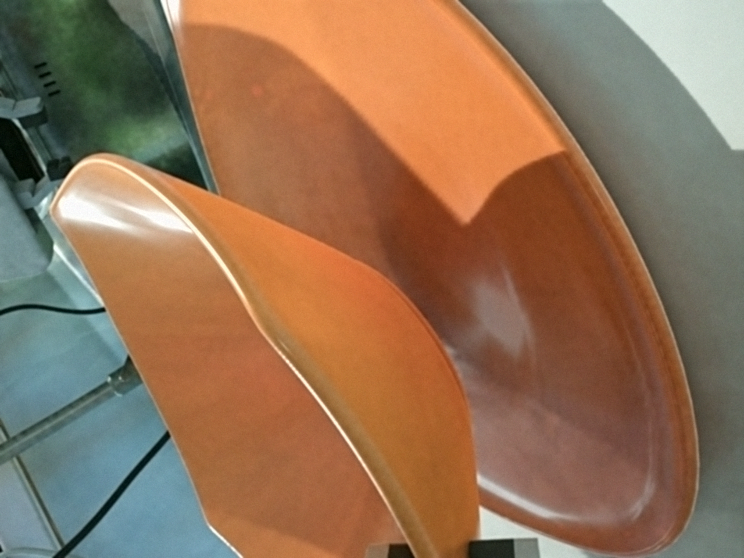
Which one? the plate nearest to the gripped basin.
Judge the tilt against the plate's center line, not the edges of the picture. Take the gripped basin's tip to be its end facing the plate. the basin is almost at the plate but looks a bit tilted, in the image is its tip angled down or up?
its tip is angled down.
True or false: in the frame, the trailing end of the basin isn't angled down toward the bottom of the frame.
True
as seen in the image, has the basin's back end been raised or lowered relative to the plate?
it's been raised.
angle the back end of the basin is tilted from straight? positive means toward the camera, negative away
+3.8°
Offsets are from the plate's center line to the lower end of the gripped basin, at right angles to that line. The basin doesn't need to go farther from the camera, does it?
Yes, it does.
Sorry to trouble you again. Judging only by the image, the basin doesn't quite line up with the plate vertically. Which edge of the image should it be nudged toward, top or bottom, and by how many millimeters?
Top, 30.8 mm
